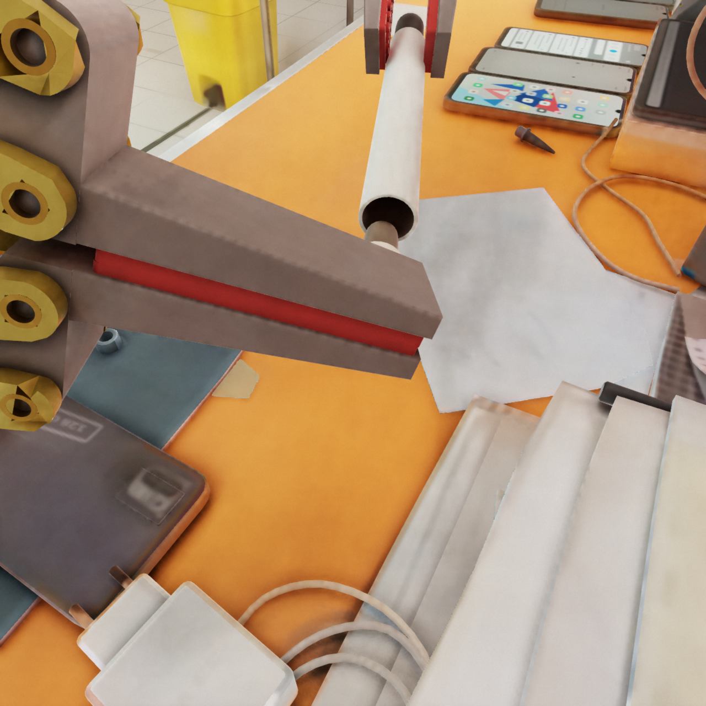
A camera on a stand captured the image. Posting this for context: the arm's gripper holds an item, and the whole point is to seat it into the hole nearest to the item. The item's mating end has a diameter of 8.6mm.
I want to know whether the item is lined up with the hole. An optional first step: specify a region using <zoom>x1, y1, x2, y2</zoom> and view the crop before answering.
<zoom>310, 170, 440, 300</zoom>
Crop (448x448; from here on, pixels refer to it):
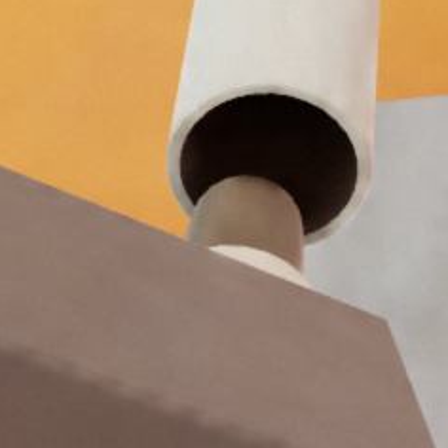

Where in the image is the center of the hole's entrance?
[268, 171]

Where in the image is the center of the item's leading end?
[246, 226]

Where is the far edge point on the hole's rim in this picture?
[258, 243]

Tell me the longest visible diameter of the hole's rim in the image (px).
178 px

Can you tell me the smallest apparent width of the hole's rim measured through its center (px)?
148 px

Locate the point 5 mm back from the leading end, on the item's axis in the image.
[242, 252]

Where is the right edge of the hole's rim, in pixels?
[357, 182]

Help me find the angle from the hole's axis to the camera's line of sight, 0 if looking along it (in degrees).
36 degrees

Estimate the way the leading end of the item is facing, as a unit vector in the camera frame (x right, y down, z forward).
[0.10, -0.55, 0.83]

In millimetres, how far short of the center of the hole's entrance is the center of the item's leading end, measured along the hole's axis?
2.6 mm

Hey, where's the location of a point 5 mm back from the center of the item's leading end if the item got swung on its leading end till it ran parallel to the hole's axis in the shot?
[241, 270]

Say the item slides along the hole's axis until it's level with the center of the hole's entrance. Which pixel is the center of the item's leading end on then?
[249, 205]

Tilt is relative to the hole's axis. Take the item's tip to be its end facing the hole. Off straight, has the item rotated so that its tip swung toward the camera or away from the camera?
Away from the camera

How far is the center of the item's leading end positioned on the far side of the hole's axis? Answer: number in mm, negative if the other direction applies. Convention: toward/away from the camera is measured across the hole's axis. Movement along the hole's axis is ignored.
3.2

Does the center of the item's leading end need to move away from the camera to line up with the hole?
no
